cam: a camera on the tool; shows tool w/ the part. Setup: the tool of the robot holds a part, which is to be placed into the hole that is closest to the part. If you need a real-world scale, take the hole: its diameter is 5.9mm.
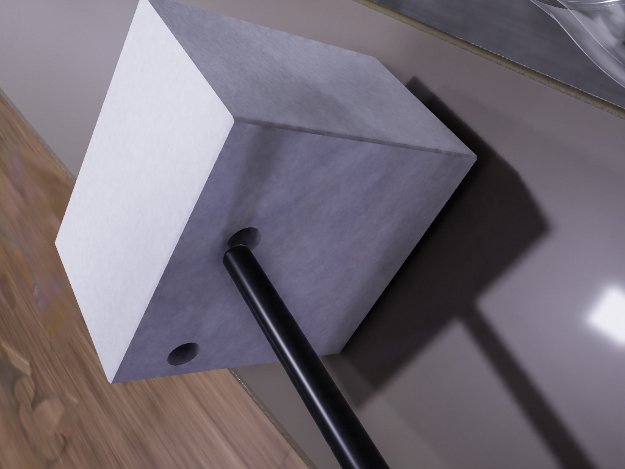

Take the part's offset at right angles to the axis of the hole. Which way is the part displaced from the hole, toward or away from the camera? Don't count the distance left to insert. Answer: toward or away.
toward
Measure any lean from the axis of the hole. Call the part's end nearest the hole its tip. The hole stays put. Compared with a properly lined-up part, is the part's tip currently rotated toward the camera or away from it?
The tip is rotated 7° toward the camera.
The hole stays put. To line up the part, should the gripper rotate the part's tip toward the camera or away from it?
Rotate the tip 7° away from the camera.
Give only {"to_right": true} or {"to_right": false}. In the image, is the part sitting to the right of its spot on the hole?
{"to_right": false}
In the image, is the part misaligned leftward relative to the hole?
Yes
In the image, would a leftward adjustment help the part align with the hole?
No
